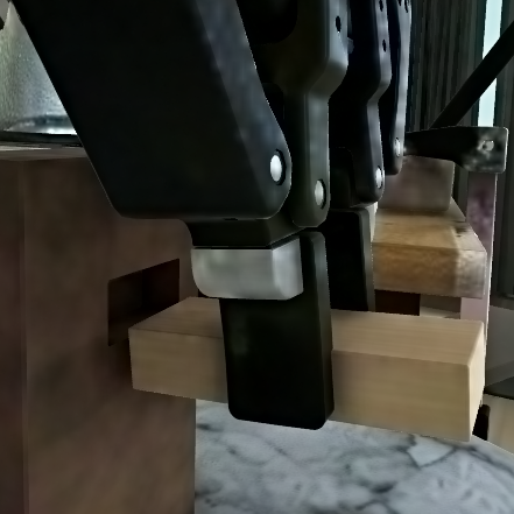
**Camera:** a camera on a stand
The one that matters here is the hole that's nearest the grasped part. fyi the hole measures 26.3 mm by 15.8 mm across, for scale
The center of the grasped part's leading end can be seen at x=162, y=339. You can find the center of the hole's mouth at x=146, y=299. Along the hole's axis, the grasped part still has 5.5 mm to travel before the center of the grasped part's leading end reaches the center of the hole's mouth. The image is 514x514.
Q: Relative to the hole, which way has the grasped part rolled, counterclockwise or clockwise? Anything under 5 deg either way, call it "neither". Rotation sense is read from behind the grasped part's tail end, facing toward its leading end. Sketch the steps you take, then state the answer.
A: Across its leading end, its midline runs from x=160, y=310 to x=164, y=367
Matched to the hole, that would run from x=161, y=310 to x=164, y=368
So it's rolled about 1° counterclockwise
Answer: neither
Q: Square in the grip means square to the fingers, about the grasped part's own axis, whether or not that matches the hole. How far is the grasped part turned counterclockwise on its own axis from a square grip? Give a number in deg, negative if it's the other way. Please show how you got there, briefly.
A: Across its leading end, its midline runs from x=160, y=310 to x=164, y=367
Square in the fingers, that would run from x=161, y=310 to x=164, y=368
So it's rolled about 1° counterclockwise
Answer: 1
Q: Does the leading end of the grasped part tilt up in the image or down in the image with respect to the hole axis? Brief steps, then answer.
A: Leading end at x=162, y=339
50 mm back along its center line: x=356, y=362
If it were straight, that would be at x=351, y=384
The difference has a component of 22.9 px up in the image
At about 4.89 px/mm, that's 22.9 / 4.89 = 4.7 mm
Its tail end leans asin(4.7 / 50) = 5° that way, so its leading end points down in the image
Answer: down
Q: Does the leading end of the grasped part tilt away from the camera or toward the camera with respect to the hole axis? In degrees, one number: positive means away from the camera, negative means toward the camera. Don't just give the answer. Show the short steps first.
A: Leading end at x=162, y=339
50 mm back along its center line: x=356, y=362
If it were straight, that would be at x=351, y=384
The difference has a component of 1.1 px away from the camera
At about 1.47 px/mm, that's 1.1 / 1.47 = 0.7 mm
Its tail end leans asin(0.7 / 50) = 1° that way, so its leading end points toward the camera
Answer: -1
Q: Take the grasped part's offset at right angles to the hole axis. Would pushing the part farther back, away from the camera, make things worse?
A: Yes
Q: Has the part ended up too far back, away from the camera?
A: Yes
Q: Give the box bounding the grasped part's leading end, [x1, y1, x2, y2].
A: [126, 295, 193, 389]
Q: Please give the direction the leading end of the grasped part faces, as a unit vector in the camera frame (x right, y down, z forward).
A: [-0.92, 0.00, 0.38]
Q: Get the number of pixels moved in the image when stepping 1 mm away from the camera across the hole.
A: 2.5
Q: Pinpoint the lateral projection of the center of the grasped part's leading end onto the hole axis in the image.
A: x=164, y=302
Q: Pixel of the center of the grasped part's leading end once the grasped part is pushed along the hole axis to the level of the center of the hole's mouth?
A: x=145, y=335
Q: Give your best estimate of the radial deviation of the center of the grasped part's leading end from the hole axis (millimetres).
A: 9.2 mm
